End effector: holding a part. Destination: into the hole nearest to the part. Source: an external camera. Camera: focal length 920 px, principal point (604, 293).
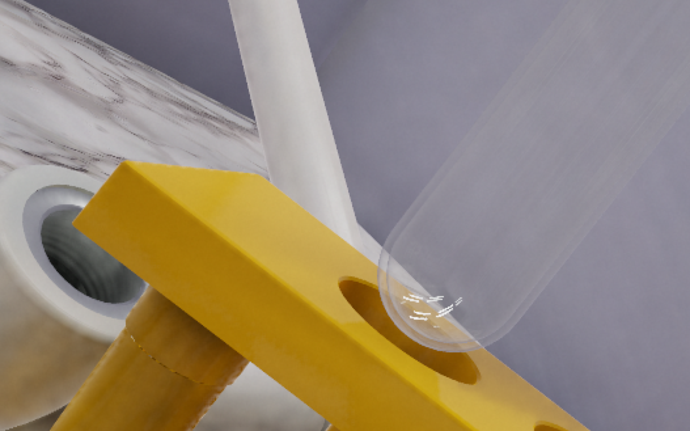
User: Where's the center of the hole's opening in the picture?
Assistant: (411, 329)
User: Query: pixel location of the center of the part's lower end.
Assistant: (409, 335)
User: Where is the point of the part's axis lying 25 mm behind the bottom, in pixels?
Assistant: (530, 180)
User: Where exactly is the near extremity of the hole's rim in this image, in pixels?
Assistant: (397, 347)
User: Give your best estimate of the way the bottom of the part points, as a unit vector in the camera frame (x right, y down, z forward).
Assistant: [-0.62, 0.78, 0.07]
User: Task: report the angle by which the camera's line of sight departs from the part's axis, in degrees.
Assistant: 76.4 degrees
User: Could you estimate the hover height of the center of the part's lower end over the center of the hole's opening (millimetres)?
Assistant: 0.4 mm
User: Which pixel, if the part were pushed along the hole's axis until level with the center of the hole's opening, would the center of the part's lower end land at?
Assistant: (408, 337)
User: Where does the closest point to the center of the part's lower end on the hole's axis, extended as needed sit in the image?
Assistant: (412, 327)
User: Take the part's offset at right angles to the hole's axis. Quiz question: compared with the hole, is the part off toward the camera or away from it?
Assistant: Toward it
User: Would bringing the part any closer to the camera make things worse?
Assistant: Yes
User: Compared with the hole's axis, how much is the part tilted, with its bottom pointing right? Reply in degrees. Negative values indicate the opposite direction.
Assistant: -0.2
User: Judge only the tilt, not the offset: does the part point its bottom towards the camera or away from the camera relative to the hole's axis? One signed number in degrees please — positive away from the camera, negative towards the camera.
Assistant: -0.4
